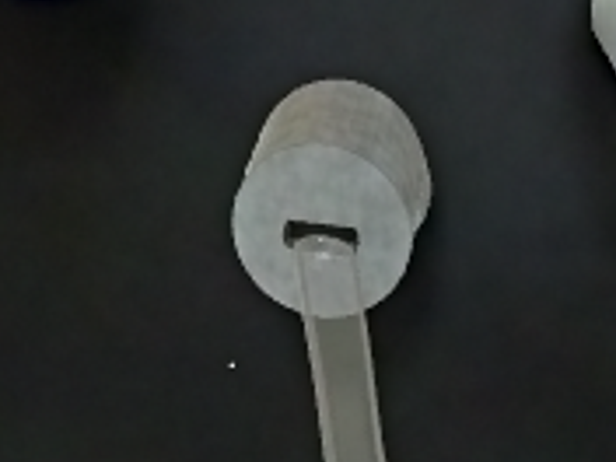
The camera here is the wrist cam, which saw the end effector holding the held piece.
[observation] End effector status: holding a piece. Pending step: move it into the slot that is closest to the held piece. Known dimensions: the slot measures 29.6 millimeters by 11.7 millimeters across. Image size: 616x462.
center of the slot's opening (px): (320, 238)
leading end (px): (320, 240)
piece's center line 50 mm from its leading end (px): (331, 302)
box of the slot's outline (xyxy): [282, 220, 358, 256]
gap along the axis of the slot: 1 mm
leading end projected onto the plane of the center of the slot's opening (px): (320, 238)
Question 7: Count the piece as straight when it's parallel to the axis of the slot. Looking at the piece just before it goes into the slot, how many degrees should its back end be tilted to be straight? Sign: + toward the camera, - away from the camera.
-13.9°
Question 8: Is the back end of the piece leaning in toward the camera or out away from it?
toward
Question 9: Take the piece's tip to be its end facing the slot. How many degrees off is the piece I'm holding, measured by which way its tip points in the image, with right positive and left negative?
-10.9°
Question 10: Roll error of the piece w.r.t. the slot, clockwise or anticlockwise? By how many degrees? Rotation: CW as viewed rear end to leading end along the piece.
clockwise, 2.9 deg
